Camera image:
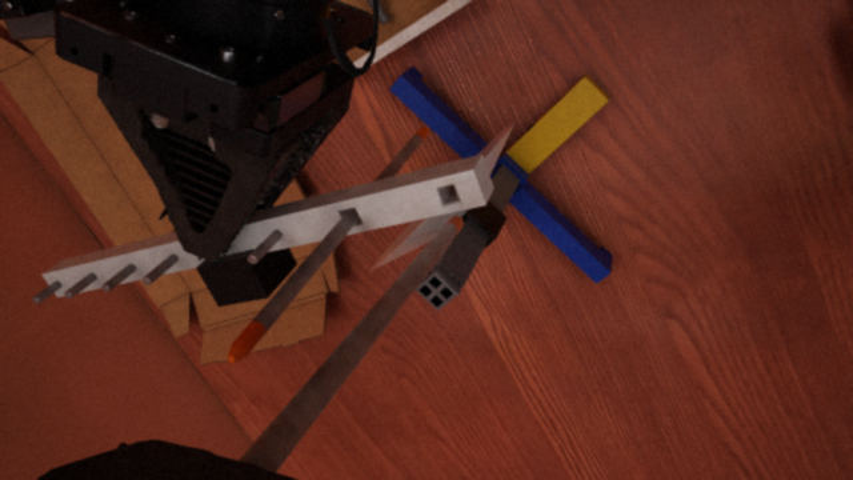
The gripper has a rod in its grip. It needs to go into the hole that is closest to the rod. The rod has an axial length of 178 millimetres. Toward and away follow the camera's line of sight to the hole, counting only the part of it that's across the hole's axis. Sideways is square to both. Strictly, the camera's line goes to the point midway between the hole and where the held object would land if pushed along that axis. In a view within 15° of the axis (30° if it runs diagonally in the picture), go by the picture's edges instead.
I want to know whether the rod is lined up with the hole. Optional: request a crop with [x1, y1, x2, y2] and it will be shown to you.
[400, 150, 540, 290]
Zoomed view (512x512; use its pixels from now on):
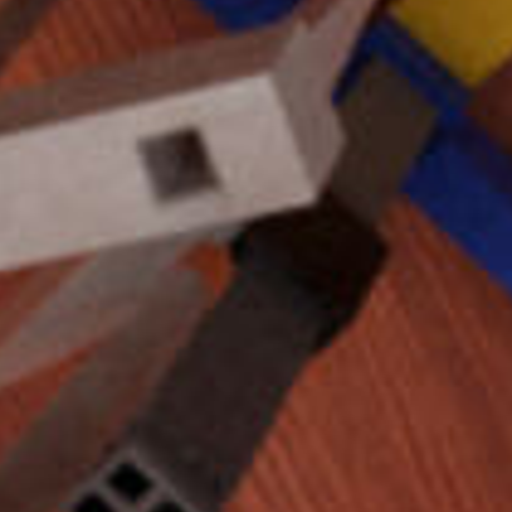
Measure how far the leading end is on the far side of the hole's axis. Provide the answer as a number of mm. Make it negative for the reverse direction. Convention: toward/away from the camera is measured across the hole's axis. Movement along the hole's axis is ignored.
+4.8
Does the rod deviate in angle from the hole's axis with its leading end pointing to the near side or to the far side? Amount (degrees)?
Far side, 12 deg
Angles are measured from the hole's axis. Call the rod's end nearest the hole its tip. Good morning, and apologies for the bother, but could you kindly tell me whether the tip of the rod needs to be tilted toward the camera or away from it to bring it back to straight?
Toward
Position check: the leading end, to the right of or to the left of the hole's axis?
Right
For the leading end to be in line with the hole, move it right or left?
Left
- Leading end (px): (215, 256)
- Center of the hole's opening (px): (176, 166)
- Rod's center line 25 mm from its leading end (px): (155, 328)
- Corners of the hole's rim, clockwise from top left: (134, 144), (195, 129), (217, 188), (157, 202)
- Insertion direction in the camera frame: [0.29, -0.46, 0.84]
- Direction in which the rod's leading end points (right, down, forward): [0.25, -0.28, 0.93]
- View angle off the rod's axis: 19 deg
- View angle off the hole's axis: 29 deg
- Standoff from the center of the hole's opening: 2.5 mm
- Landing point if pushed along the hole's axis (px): (221, 244)
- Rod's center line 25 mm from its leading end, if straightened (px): (143, 382)
